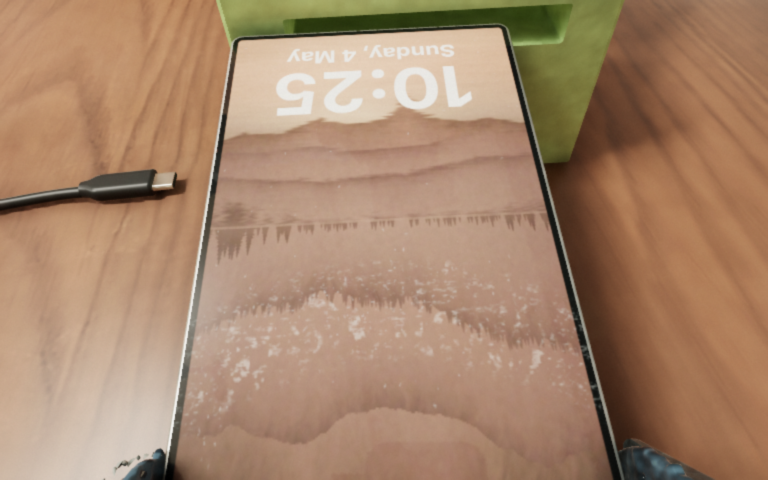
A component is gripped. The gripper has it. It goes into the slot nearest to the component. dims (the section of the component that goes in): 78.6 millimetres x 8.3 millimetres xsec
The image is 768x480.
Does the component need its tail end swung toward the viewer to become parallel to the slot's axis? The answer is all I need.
Yes
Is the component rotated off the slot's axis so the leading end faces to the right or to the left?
Right
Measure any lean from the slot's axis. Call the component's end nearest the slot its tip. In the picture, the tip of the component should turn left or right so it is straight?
left
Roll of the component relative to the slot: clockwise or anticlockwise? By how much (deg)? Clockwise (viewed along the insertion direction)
0 degrees
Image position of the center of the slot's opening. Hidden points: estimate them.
[427, 31]
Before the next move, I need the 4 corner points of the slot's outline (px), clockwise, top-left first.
[282, 19], [573, 3], [562, 43], [289, 58]
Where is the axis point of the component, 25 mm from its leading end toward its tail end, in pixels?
[374, 103]
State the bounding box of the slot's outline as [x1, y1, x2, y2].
[282, 3, 573, 58]
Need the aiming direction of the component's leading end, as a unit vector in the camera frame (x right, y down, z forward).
[-0.03, -0.87, 0.48]
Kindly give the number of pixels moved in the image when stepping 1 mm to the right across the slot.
3.5
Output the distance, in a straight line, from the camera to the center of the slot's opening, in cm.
15.4 cm
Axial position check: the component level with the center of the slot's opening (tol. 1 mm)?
Yes
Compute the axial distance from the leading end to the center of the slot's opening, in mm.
0.8
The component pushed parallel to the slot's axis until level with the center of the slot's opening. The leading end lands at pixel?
[372, 38]
